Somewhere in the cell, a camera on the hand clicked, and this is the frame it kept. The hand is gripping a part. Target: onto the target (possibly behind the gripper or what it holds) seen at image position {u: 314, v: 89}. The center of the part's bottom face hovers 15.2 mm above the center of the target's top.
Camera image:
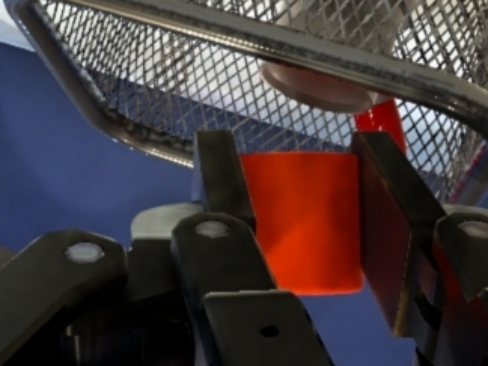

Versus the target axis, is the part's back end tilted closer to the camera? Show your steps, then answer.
If it were straight, the part would be seen about 75° from end-on
It's seen about 85° from end-on
Its back end leans 85 - 75 = 10° farther from the camera, so its leading end points closer to the camera
So: no
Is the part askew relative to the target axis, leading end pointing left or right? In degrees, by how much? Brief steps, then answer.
Leading end at (288, 157)
20 mm back along its center line: (291, 262)
If it were straight, that would be at (253, 254)
The difference has a component of 38.3 px right
At about 5.38 px/mm, that's 38.3 / 5.38 = 7.1 mm
Its back end leans asin(7.1 / 20) = 21° that way, so its leading end points left
So: left, 21 degrees
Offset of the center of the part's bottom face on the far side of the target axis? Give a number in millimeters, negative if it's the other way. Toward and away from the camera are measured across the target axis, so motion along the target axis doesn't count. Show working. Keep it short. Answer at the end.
Leading end at (288, 157), target at (314, 89)
Gap along the axis ≈ 15.2 mm
Pushed straight on, it lands at (313, 88)
Its miss has a component of 0.5 px closer to the camera
Scale that way ≈ 1.7 px/mm
Offset = 0.5 / 1.7 = 0.3 mm
So: -0.3
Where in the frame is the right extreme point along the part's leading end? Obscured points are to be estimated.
(360, 156)
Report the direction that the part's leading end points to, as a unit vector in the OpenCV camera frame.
[0.00, -0.99, 0.13]
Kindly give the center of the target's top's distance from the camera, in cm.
17.7 cm
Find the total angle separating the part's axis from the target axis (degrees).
23 degrees
